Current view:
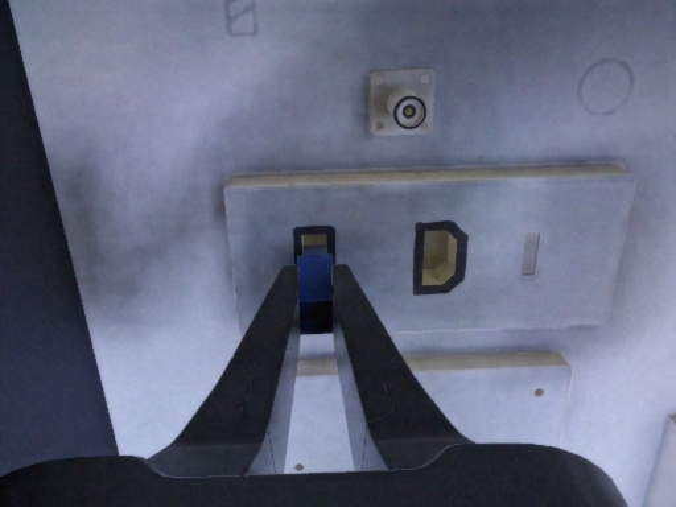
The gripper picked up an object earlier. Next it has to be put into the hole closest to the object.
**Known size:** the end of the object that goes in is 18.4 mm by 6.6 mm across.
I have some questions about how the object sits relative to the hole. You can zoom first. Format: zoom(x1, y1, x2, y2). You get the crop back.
zoom(250, 170, 400, 320)
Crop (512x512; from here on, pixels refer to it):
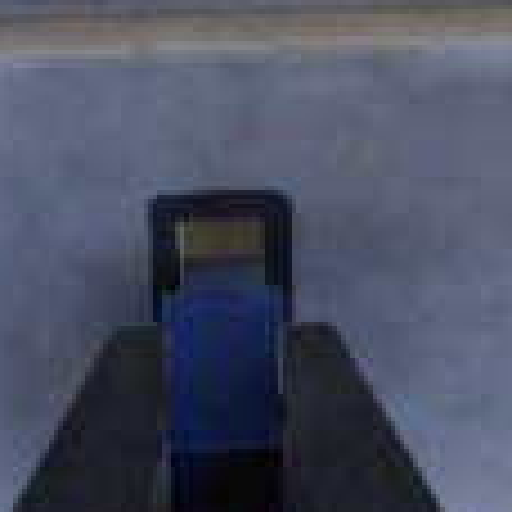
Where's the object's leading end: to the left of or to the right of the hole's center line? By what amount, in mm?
0.2 mm right
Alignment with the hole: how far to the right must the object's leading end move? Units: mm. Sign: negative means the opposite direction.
-0.2
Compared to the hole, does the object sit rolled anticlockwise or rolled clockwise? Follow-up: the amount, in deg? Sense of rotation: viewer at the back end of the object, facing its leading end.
1 deg anticlockwise
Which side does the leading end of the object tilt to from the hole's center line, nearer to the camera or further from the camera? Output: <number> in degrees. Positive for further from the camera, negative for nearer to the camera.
0
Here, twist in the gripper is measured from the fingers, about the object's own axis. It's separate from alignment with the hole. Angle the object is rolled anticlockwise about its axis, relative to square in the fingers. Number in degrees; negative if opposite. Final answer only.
2
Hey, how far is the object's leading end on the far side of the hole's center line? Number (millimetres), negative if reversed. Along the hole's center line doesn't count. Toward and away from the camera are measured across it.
2.8
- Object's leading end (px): [226, 353]
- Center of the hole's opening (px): [224, 323]
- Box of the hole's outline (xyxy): [176, 218, 270, 423]
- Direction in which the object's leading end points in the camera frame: [-0.05, -0.42, 0.91]
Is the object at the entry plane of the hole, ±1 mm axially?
Yes
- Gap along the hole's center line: 0.1 mm
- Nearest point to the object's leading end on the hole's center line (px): [224, 323]
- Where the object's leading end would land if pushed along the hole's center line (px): [226, 352]
